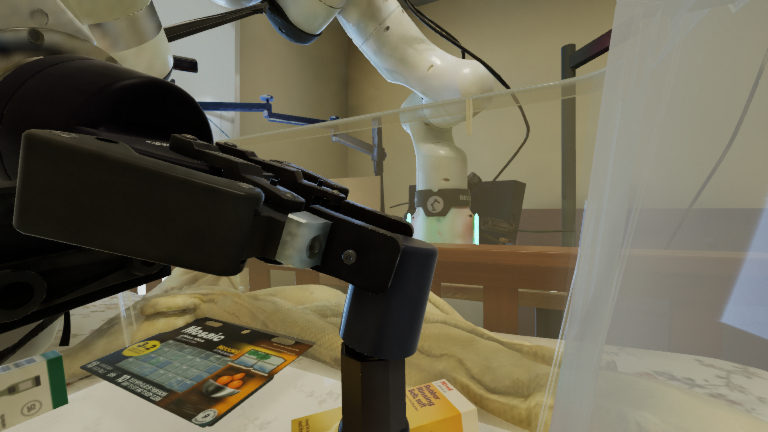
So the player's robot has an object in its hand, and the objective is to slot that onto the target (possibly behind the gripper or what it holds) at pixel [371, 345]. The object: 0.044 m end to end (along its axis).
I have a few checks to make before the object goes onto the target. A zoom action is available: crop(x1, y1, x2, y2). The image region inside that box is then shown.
crop(310, 230, 460, 380)
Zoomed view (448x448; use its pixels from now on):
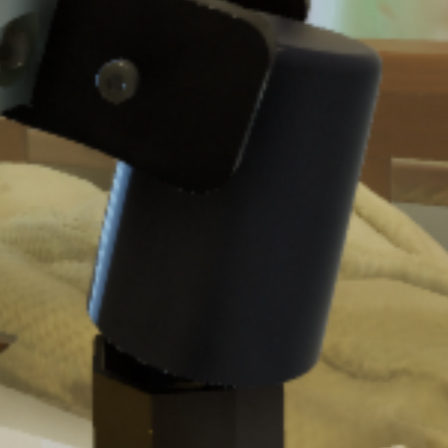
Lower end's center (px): (203, 320)
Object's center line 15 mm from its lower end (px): (225, 221)
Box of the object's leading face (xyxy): [86, 266, 319, 387]
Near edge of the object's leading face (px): (204, 383)
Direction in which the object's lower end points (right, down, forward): [-0.21, 0.98, 0.06]
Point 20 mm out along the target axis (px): (182, 210)
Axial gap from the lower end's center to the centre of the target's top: 4.2 mm
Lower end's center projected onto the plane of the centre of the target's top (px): (204, 348)
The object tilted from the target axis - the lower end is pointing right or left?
Left
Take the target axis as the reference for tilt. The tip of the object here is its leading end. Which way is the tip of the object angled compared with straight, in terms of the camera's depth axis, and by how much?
Away from the camera, 3°
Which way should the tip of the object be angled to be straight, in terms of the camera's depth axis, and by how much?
Toward the camera, 3°
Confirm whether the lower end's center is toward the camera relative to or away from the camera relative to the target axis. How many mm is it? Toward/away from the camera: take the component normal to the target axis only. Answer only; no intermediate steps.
1.0 mm toward
